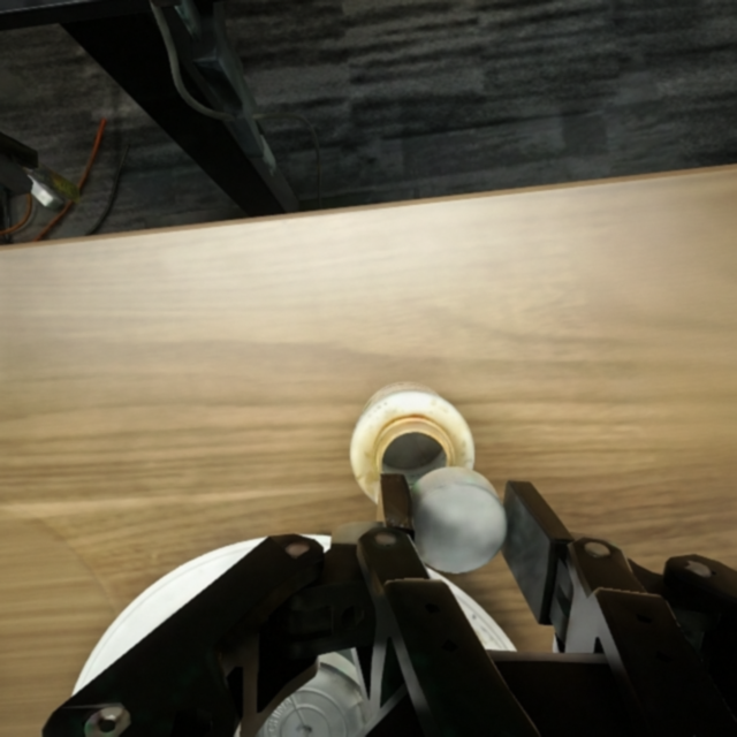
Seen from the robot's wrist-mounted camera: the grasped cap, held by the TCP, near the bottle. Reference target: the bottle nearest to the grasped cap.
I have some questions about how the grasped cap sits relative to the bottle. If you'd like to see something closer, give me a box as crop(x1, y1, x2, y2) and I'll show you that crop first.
crop(350, 390, 590, 630)
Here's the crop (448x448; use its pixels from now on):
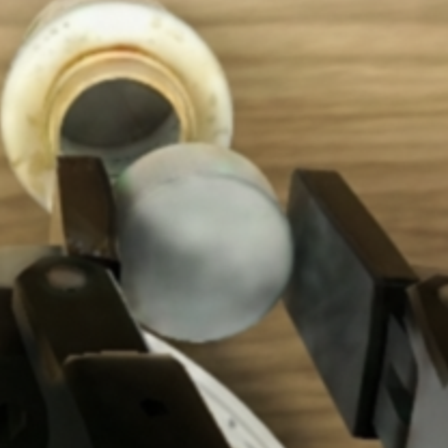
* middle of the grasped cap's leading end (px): (188, 225)
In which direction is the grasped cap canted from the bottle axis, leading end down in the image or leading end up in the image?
up
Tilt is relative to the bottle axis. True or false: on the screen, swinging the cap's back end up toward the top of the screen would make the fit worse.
False
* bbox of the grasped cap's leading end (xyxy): [98, 140, 278, 308]
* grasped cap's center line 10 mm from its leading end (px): (201, 256)
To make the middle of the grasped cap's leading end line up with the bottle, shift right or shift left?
left
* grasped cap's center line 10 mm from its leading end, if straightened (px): (196, 244)
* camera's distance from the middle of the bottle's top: 17.6 cm
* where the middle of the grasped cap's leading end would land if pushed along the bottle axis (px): (184, 213)
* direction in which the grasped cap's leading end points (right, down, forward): [-0.04, -0.20, 0.98]
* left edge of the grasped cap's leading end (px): (98, 228)
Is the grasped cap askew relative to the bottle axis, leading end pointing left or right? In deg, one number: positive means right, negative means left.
-5
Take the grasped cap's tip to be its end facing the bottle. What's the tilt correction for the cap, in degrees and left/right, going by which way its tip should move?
5° right
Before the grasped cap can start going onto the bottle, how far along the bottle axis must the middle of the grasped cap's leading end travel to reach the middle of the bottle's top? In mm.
Unclear when looking along the axis: probably 4 to 23 mm. A side view would help.
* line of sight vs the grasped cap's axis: 28°
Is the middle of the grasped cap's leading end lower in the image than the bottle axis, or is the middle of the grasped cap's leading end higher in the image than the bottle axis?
lower
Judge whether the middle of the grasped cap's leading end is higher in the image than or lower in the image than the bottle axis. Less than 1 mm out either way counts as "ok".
lower
